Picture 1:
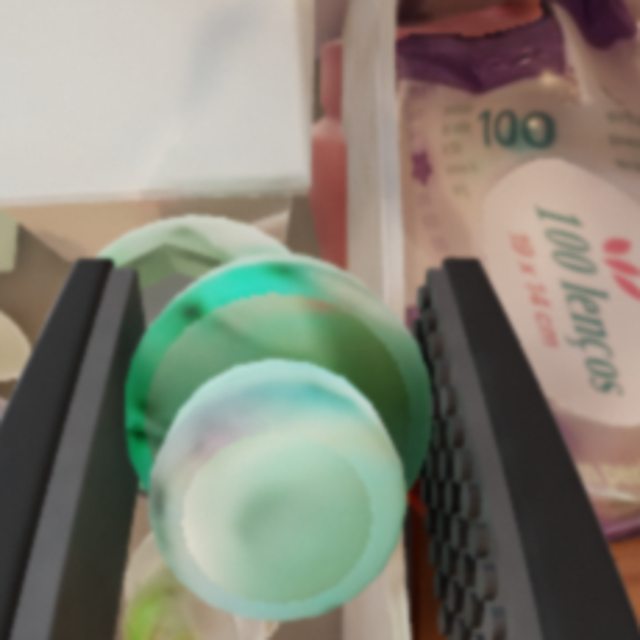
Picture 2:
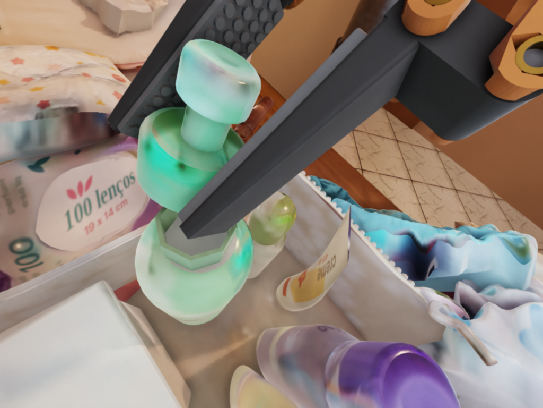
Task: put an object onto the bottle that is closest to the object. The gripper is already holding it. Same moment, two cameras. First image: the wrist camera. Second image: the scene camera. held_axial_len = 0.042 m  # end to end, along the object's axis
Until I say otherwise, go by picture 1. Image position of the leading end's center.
(278, 385)
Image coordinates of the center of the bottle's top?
(172, 343)
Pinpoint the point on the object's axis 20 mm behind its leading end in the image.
(277, 431)
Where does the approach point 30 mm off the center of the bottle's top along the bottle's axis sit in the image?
(134, 315)
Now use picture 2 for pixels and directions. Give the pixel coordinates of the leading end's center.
(189, 176)
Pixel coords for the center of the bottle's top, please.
(197, 221)
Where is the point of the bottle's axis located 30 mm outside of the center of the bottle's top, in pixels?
(195, 168)
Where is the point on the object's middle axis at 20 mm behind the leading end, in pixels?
(203, 133)
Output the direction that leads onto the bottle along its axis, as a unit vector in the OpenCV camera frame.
[-0.26, 0.49, 0.83]
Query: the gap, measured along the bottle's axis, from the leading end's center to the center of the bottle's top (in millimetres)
6
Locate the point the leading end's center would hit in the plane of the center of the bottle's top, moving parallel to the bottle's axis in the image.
(190, 185)
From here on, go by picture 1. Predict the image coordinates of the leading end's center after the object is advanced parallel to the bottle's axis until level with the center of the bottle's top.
(277, 386)
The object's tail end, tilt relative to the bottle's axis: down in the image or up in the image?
Down
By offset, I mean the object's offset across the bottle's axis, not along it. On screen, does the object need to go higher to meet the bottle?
Yes
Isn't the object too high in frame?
No
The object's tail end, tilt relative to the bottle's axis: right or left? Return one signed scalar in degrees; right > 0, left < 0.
-1
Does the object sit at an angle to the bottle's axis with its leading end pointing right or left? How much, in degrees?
1° right
